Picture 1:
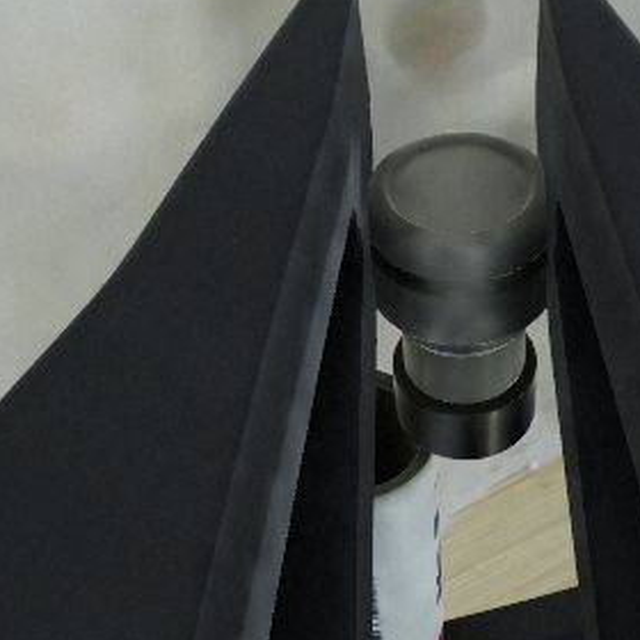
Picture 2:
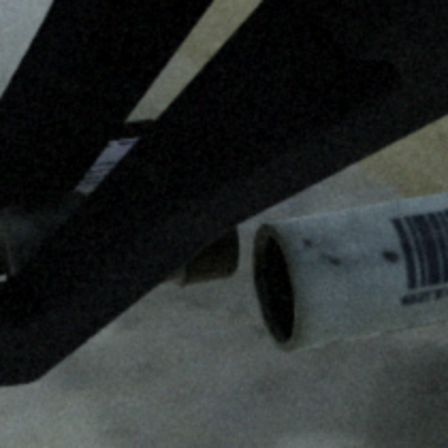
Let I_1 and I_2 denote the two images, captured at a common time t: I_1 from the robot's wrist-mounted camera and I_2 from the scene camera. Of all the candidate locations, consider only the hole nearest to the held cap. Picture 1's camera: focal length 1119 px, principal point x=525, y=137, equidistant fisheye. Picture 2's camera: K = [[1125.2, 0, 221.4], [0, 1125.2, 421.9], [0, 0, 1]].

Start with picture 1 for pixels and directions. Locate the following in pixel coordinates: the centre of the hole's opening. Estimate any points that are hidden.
x=352, y=430

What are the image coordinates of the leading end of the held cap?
x=466, y=407

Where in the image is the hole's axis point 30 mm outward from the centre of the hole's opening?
x=323, y=157

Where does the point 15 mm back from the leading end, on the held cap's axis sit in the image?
x=462, y=281

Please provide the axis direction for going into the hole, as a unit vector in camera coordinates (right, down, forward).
[-0.04, 0.79, 0.61]

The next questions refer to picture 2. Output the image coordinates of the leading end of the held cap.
x=223, y=227

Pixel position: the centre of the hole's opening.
x=273, y=289

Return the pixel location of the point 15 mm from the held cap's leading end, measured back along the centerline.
x=95, y=252

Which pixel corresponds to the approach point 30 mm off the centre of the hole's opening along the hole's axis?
x=2, y=339

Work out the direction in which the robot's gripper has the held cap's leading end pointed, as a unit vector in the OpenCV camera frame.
[0.94, -0.23, 0.25]

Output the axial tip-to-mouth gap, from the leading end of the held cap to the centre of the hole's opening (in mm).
2.8

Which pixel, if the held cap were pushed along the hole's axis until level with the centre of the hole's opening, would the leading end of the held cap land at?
x=246, y=223

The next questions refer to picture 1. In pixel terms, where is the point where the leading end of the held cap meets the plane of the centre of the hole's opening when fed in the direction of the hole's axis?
x=466, y=427

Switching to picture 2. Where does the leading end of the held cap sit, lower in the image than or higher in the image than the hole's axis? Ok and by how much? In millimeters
7.7 mm higher

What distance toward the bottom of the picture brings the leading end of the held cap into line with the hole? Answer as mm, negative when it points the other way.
7.7

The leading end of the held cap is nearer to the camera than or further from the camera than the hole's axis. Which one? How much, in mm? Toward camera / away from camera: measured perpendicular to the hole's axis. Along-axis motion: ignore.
6.0 mm further

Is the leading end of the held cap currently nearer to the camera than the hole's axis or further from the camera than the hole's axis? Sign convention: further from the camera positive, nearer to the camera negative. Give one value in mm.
6.0

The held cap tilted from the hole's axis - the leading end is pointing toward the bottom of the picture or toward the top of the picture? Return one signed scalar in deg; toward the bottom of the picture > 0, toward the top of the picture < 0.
-1

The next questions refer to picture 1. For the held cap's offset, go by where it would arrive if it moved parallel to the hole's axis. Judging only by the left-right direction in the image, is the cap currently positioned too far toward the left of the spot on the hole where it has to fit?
No
